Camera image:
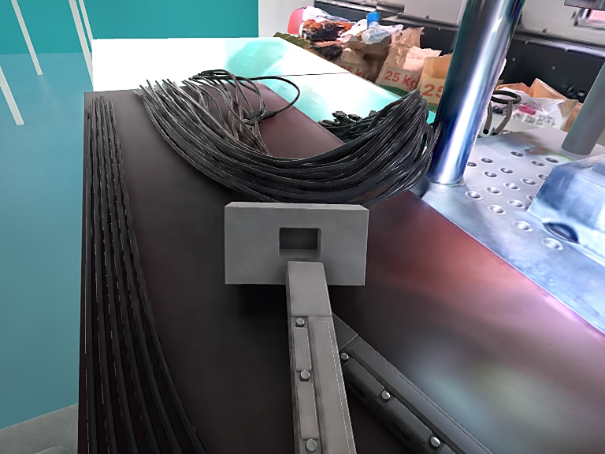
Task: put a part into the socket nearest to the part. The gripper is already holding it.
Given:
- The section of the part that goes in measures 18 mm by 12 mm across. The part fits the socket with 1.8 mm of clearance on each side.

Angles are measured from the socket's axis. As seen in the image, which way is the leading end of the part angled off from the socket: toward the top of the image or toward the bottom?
top
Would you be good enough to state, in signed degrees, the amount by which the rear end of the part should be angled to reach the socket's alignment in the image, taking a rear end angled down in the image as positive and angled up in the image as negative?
-29°
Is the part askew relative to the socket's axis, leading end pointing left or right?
Left
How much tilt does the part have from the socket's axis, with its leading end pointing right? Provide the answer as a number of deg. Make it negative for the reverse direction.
-3
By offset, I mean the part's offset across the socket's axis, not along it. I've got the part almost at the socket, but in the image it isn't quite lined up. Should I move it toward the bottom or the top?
top
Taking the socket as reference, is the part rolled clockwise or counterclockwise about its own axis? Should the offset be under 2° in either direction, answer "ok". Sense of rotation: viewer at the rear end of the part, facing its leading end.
Clockwise
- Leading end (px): (303, 269)
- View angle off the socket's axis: 12°
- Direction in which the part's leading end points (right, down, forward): [-0.08, -0.62, 0.78]
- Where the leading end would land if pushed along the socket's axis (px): (303, 267)
